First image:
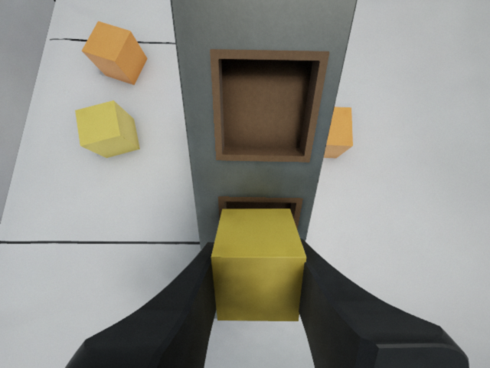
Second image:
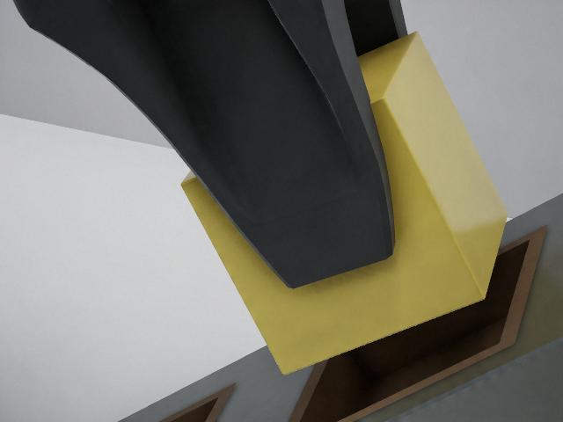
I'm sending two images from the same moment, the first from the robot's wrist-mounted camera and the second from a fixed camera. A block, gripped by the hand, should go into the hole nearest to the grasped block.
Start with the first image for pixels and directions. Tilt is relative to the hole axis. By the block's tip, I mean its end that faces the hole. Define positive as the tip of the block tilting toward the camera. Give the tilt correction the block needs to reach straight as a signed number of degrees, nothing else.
6
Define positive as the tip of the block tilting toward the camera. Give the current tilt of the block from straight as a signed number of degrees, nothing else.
-6
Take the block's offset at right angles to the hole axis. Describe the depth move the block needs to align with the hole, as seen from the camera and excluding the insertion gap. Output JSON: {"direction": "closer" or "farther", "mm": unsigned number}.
{"direction": "farther", "mm": 2.2}
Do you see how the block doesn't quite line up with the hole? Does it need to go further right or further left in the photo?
It needs to go further right.
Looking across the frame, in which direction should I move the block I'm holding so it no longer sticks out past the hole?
To the right.
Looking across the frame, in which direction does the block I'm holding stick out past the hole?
To the left.
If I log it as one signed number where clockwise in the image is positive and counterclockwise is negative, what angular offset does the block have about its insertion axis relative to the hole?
-2°
